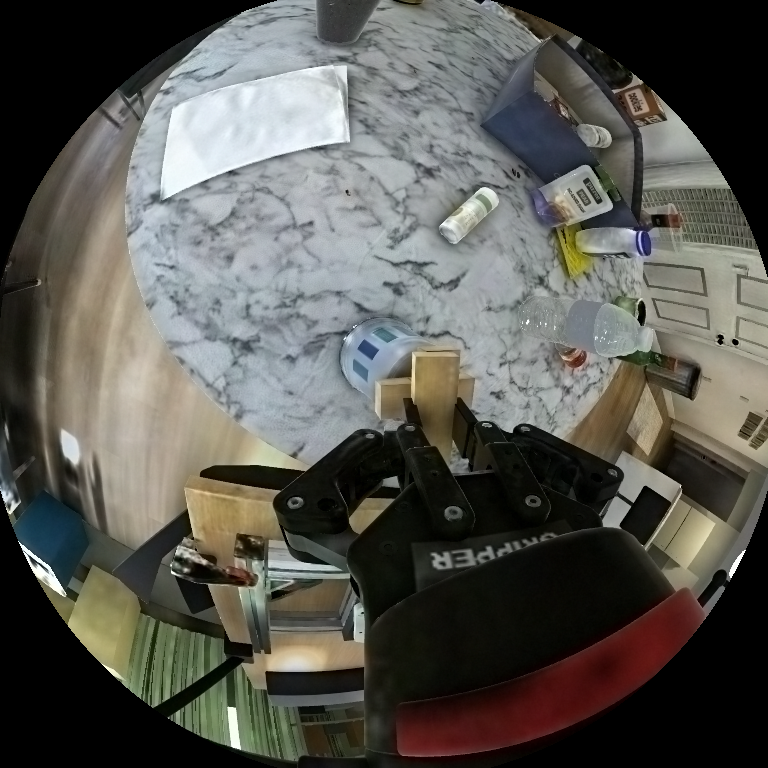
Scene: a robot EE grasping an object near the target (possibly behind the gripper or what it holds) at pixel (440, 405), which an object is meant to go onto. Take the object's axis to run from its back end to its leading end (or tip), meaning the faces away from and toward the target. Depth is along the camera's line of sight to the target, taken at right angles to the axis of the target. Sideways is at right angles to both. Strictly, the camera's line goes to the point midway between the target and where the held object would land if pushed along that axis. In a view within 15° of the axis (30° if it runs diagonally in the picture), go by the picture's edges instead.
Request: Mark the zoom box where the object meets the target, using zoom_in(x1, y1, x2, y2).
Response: zoom_in(310, 300, 530, 520)
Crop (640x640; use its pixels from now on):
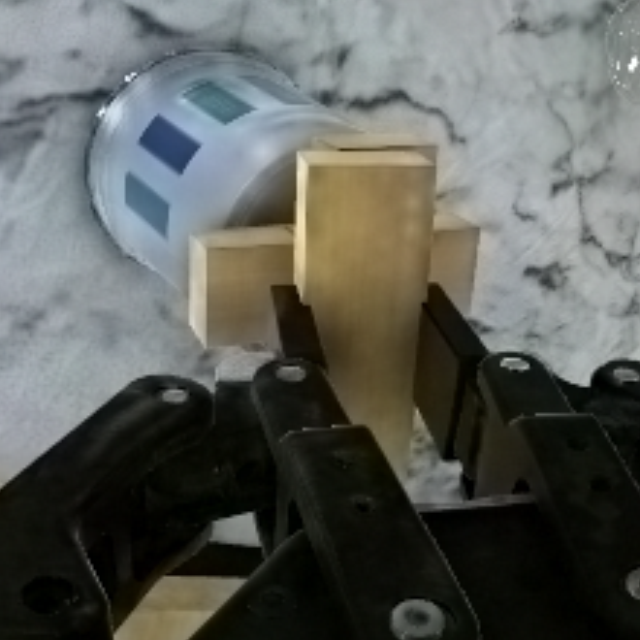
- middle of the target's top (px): (378, 306)
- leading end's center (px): (349, 320)
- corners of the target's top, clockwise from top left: (336, 145), (440, 142), (410, 436), (317, 454)
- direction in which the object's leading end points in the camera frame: [-0.03, -0.29, 0.96]
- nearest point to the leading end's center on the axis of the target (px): (392, 317)
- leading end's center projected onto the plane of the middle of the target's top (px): (336, 309)
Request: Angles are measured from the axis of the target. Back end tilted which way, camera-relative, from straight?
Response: Toward the camera.
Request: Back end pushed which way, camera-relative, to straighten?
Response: Away from the camera.
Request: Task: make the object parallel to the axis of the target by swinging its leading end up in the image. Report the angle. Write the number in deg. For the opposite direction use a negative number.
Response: -9
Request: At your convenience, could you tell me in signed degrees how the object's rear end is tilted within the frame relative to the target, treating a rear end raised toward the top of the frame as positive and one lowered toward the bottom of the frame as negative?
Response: -9°
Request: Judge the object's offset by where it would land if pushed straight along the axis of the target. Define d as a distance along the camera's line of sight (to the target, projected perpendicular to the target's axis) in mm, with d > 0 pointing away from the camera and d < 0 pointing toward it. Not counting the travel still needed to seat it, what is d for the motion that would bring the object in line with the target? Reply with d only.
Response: 8.5
